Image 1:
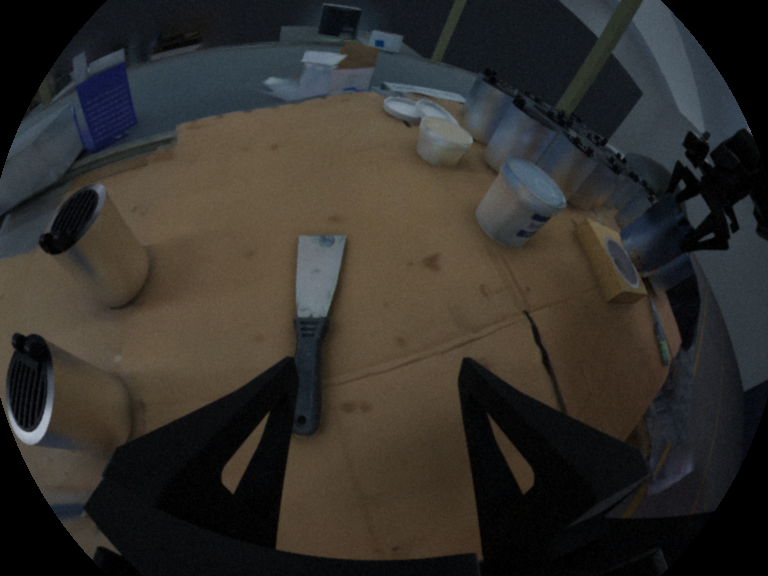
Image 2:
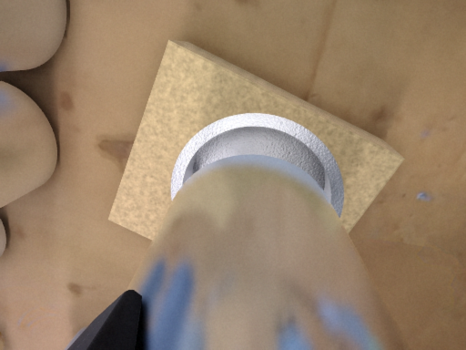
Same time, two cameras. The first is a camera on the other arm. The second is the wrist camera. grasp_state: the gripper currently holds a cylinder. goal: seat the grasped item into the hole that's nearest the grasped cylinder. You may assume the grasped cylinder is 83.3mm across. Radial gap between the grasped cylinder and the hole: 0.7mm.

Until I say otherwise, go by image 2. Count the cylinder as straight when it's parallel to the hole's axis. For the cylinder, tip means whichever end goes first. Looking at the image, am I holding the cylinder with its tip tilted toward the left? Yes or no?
Yes
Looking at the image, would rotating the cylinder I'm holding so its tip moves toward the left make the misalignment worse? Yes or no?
Yes
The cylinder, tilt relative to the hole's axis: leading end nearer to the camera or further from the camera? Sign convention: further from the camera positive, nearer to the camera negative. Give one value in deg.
1
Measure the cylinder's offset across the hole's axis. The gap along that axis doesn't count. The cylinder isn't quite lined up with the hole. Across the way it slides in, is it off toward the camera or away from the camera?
away
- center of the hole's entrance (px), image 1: (622, 261)
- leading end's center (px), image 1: (633, 253)
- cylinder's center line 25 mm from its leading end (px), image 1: (645, 245)
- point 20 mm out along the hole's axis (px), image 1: (631, 254)
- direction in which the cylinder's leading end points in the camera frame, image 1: [-0.30, 0.42, 0.86]
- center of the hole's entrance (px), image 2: (254, 199)
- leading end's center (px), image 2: (250, 233)
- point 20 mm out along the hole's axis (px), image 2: (251, 216)
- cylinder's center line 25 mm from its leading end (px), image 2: (250, 266)
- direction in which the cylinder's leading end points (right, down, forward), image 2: [0.05, -0.37, 0.93]
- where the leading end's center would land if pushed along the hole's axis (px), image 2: (253, 209)
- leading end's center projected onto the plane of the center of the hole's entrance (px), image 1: (622, 262)
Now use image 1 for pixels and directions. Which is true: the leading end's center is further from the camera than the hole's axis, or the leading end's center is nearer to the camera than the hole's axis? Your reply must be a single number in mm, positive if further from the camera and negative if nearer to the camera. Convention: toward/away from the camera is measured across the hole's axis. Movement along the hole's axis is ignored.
-6.0
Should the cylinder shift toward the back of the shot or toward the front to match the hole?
Toward the back
